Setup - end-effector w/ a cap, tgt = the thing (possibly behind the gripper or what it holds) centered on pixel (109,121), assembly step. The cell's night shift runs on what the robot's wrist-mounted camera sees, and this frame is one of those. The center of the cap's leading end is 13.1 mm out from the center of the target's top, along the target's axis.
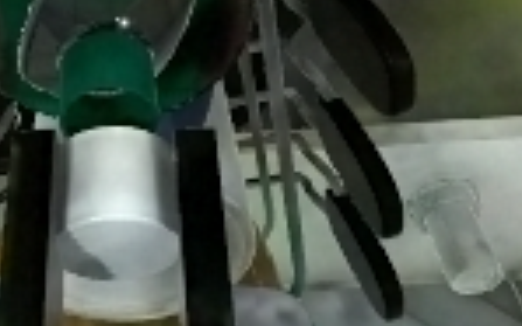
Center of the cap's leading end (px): (113, 163)
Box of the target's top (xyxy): [58, 85, 159, 153]
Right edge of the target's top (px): (160, 118)
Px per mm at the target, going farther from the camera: 3.4
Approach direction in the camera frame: [-0.03, -0.66, 0.75]
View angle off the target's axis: 47°
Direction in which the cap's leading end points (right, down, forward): [-0.01, -0.74, 0.67]
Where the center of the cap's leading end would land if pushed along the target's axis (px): (111, 111)
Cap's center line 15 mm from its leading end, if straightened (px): (117, 231)

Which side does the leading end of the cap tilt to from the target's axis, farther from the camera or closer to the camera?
Closer

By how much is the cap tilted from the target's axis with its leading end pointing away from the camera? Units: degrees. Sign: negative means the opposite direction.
-6

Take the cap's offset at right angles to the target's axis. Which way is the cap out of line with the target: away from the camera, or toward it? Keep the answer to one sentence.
It is out of line toward the camera.

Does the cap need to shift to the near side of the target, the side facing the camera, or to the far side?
far

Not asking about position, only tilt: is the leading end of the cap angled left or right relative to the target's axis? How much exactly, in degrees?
Right, 1°
